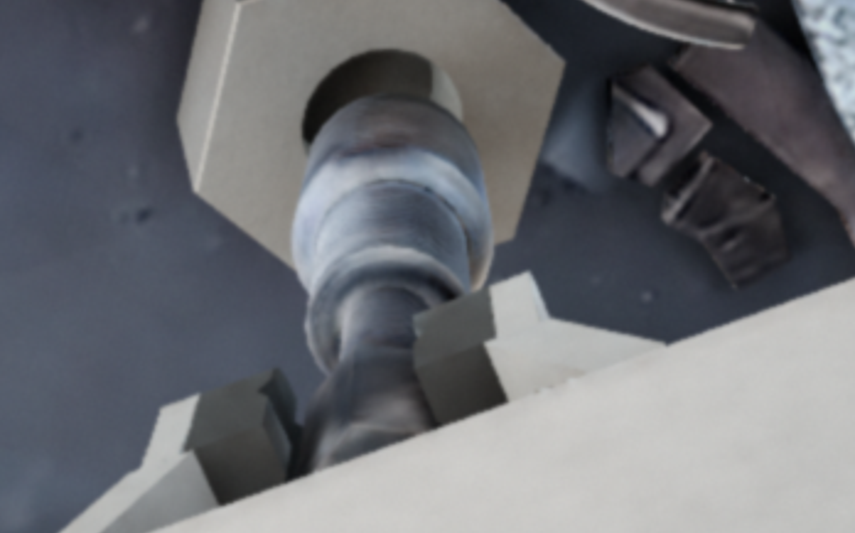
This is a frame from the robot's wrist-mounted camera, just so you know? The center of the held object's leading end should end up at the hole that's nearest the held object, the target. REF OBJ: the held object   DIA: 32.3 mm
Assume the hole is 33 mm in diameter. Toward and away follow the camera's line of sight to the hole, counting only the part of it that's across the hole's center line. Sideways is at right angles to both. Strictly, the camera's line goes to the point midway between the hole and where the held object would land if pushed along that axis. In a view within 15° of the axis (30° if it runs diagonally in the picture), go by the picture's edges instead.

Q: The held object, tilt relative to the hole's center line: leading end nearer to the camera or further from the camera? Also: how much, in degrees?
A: Further, 10.8°
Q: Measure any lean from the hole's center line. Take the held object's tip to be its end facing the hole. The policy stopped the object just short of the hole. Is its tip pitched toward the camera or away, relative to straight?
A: Its tip is pitched away from the camera.
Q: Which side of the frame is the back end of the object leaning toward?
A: Left
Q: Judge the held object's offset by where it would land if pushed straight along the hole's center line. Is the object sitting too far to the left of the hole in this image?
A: Yes
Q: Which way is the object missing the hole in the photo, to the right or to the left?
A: It's missing it to the left.
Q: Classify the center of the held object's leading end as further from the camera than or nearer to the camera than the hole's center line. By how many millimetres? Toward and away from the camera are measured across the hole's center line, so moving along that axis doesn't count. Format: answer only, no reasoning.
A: Nearer, 2 mm
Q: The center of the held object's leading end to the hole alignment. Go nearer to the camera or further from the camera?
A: Further
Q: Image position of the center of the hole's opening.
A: (383, 127)
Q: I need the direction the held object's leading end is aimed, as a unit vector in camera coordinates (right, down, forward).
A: [0.03, -0.24, 0.97]
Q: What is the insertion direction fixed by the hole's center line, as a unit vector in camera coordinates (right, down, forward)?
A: [-0.20, -0.31, 0.93]
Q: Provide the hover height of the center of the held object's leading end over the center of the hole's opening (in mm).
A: 25 mm
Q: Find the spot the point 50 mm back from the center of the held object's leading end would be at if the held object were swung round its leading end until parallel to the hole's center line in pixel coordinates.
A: (467, 304)
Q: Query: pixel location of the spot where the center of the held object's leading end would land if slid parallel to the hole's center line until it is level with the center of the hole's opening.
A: (366, 127)
